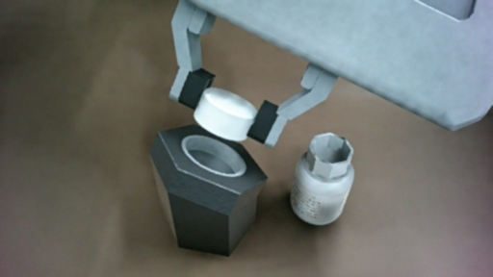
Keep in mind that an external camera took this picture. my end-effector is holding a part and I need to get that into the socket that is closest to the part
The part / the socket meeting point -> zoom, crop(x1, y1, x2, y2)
crop(100, 60, 250, 210)
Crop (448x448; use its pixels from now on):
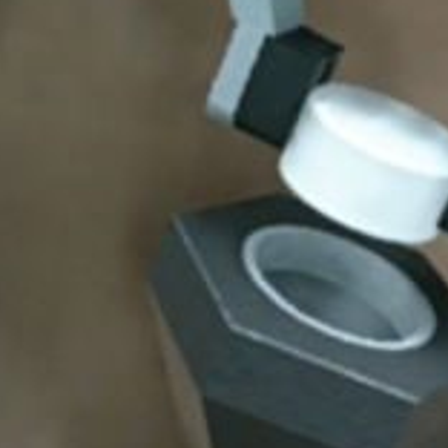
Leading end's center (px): [360, 196]
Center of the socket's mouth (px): [341, 284]
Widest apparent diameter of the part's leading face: 173 px
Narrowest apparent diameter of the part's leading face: 63 px
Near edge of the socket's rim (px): [322, 324]
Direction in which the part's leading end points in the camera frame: [-0.41, 0.83, 0.37]

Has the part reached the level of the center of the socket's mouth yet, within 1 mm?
No
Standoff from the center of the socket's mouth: 19 mm
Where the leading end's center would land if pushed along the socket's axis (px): [318, 283]

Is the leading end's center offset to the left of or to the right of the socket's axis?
Left

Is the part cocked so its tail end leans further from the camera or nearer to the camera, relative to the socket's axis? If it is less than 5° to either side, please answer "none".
none

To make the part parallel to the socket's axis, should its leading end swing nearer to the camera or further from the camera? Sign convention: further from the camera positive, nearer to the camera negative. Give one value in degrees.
1
